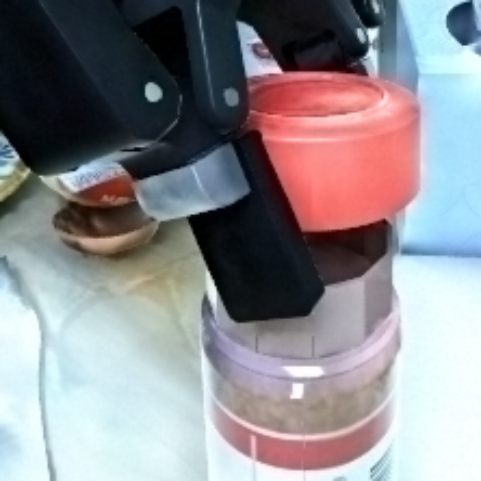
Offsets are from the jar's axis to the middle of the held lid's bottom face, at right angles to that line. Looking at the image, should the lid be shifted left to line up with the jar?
Yes
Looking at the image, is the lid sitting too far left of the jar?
No
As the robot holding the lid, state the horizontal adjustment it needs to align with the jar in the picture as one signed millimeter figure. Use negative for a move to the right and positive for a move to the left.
+2 mm
